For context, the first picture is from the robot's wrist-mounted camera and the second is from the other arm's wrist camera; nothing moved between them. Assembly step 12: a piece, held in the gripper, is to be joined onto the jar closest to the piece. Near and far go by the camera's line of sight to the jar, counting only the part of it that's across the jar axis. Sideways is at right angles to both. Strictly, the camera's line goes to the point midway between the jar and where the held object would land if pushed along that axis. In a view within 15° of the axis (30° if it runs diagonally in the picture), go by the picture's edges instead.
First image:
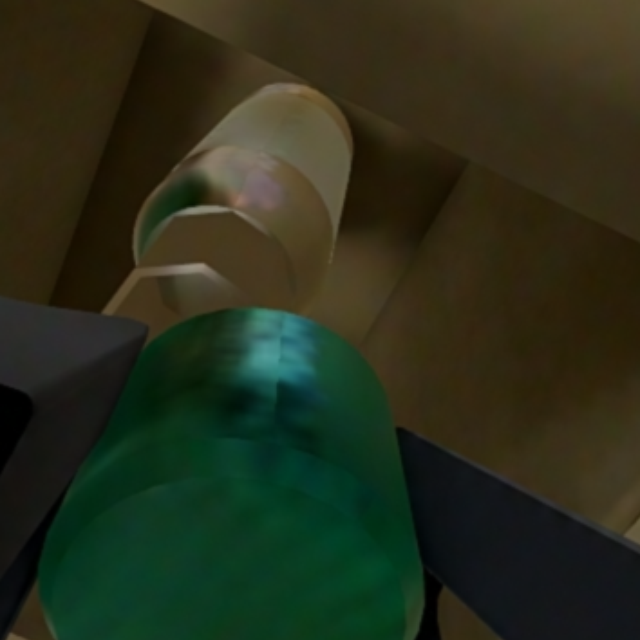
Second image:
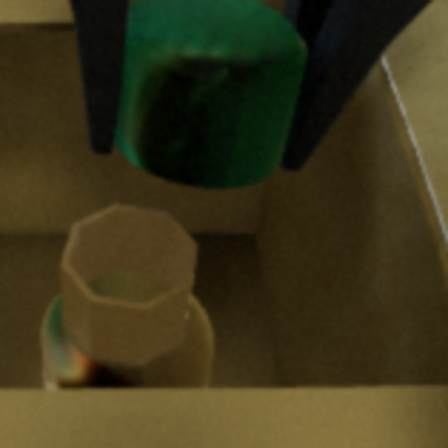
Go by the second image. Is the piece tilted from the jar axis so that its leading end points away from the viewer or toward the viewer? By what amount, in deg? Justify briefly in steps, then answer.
If it were straight, the piece would be seen about 49° from end-on
It's seen about 56° from end-on
Its back end leans 56 - 49 = 7° away from the viewer, so its leading end points toward the viewer
=> toward, 7°

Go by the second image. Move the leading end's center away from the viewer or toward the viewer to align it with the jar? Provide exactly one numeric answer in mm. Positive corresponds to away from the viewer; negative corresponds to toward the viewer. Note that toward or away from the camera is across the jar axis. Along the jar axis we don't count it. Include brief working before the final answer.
The second image: leading end at [196, 134], jar at [129, 253]
The first image: leading end at [253, 433], jar at [186, 340]
Let g be the gap along the axis, d the offset away from the second image's camera, and s the offset to the right in the second image
s ≈ 10.4 mm
In the second image it looks 22.2 mm out along the axis: 0.65 g + 0.76 d - 0.04 s = 22.2
In the first image it looks 6.0 mm out along the axis: 0.61 g - 0.79 d + 0.08 s = 6.0
Solving: g = 22.3 mm, d = 10.7 mm
=> -10.7

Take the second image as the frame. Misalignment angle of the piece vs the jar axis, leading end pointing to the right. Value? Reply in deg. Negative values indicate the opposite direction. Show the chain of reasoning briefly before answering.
Leading end at [196, 134]
20 mm back along its center line: [215, 39]
If it were straight, that would be at [206, 45]
The difference has a component of 8.9 px to the right
At about 6.02 px/mm, that's 8.9 / 6.02 = 1.5 mm
Its back end leans asin(1.5 / 20) = 4° that way, so its leading end points to the left
=> -4
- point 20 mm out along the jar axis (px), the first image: [139, 435]
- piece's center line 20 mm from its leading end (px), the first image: [238, 591]
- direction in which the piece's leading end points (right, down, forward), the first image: [-0.02, -0.29, 0.96]
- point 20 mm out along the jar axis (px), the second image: [133, 179]
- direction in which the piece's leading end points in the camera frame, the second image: [-0.08, 0.66, 0.75]
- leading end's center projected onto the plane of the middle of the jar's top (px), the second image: [186, 218]
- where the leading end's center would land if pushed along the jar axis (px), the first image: [282, 325]

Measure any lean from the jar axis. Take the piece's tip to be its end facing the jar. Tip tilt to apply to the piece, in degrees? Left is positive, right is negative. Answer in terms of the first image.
-5°

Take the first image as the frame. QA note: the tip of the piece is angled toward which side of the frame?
Left
